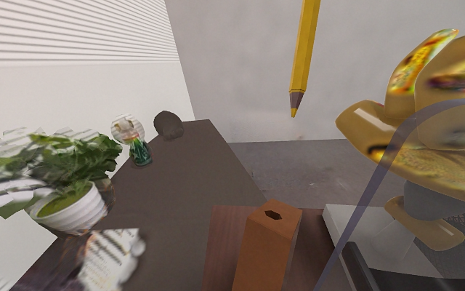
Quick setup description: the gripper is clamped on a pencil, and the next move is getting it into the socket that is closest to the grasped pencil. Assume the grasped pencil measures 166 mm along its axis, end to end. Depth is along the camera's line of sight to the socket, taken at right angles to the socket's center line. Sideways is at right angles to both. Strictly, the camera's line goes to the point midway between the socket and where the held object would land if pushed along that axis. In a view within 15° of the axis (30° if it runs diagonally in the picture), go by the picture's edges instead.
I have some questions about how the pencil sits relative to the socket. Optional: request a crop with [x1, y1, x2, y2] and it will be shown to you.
[170, 51, 410, 291]
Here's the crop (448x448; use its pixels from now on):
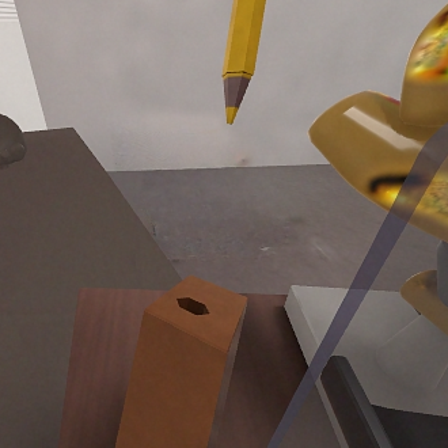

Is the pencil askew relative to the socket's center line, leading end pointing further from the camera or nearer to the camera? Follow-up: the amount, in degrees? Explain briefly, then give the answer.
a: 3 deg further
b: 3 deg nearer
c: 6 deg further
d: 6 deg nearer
Leading end at [229, 123]
20 mm back along its center line: [242, 42]
If it were straight, that would be at [246, 46]
The difference has a component of 4.5 px nearer to the camera
At about 2.12 px/mm, that's 4.5 / 2.12 = 2.1 mm
Its rear end leans asin(2.1 / 20) = 6° that way, so its leading end points further from the camera
Final answer: c

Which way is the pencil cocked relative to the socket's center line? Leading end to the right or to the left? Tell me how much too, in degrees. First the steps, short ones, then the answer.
Leading end at [229, 123]
20 mm back along its center line: [242, 42]
If it were straight, that would be at [246, 46]
The difference has a component of 4.5 px to the left
At about 4.33 px/mm, that's 4.5 / 4.33 = 1.0 mm
Its rear end leans asin(1.0 / 20) = 3° that way, so its leading end points to the right
Final answer: 3 deg right

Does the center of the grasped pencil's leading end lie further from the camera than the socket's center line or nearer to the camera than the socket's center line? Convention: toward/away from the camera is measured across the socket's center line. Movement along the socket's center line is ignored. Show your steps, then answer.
Leading end at [229, 123], socket at [192, 305]
Gap along the axis ≈ 49.4 mm
Pushed straight in, it lands at [189, 310]
Its miss has a component of 5.3 px nearer to the camera
Scale that way ≈ 1.61 px/mm
Offset = 5.3 / 1.61 = 3.3 mm
Final answer: nearer

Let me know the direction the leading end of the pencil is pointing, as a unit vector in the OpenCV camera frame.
[-0.12, 0.99, 0.10]

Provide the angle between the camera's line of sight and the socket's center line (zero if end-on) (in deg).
67

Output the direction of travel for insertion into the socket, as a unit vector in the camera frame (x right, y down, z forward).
[-0.20, 0.98, 0.02]

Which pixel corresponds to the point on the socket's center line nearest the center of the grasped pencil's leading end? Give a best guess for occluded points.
[231, 127]

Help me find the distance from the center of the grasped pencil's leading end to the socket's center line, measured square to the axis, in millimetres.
3.4
